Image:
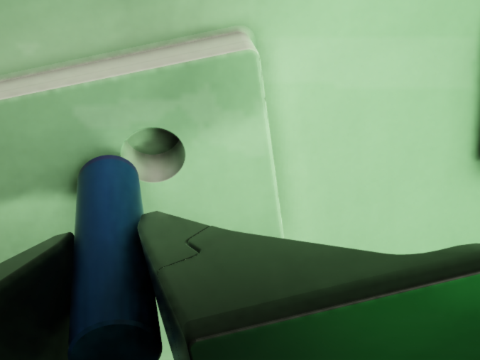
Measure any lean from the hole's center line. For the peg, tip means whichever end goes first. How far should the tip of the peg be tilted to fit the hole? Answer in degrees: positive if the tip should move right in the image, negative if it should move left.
+6°
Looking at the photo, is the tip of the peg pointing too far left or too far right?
It's pointing too far left.
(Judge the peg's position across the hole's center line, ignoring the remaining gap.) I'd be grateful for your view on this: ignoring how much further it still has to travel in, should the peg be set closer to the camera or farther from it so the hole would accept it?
closer
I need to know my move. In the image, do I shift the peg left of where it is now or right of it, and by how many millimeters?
Right of it, 11.2 mm
